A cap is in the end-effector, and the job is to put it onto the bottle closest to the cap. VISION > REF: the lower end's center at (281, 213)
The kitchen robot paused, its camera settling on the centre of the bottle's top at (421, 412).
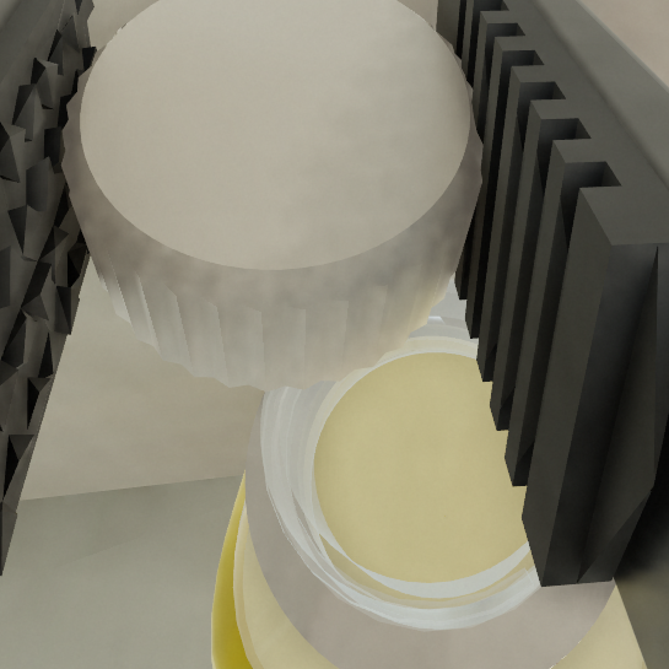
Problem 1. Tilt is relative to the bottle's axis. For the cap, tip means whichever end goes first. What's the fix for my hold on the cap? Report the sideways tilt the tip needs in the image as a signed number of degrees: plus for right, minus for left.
11.1°

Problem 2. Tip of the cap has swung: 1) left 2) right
1

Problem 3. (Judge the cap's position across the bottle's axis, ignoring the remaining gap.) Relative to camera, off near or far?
Far
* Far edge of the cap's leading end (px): (241, 82)
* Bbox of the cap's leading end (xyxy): [96, 78, 460, 395]
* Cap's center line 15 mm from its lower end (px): (278, 98)
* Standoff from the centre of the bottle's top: 0.006 m
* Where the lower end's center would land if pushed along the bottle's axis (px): (294, 246)
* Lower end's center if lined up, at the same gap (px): (415, 386)
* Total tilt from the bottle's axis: 11.1°
